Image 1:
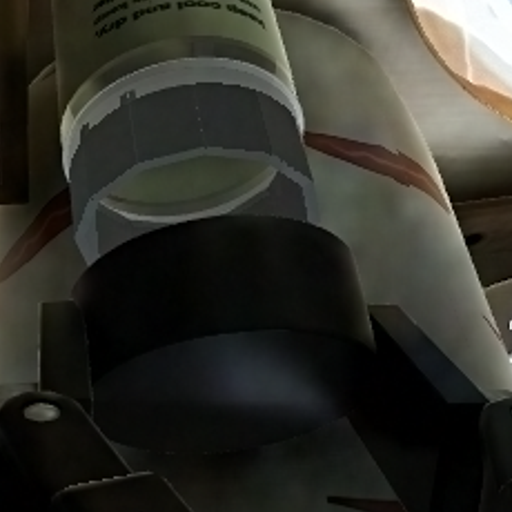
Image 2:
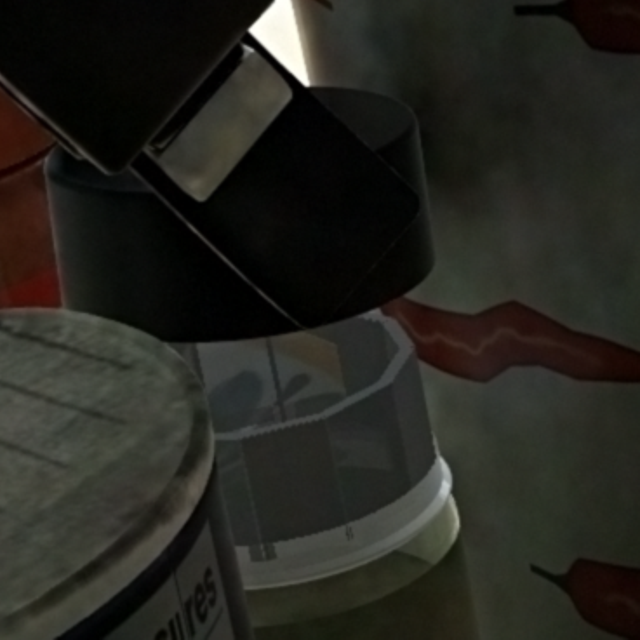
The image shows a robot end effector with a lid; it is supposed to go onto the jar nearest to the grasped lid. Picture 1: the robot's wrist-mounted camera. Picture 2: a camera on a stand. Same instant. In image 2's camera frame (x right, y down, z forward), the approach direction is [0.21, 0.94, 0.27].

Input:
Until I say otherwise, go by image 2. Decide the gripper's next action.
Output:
Swing the lid's back end 4° to the left, pivoting on its leading end. Shift the lid 2.1 mm to the left and 1.4 mm nearer to the camera. Then push it straight on.
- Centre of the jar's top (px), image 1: (197,231)
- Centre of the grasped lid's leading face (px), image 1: (209,294)
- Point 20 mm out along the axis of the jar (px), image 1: (214,324)
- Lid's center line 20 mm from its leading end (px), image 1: (227,400)
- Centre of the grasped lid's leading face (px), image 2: (248,277)
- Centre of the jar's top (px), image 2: (251,367)
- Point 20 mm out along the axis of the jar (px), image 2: (221,230)
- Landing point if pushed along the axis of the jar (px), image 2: (265,360)
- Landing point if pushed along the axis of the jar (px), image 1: (199,239)
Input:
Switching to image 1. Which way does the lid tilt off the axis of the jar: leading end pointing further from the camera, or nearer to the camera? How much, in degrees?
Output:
Nearer, 4°
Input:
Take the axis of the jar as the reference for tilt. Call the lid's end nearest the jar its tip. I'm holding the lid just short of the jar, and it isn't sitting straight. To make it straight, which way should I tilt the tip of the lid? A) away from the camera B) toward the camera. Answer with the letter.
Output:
A
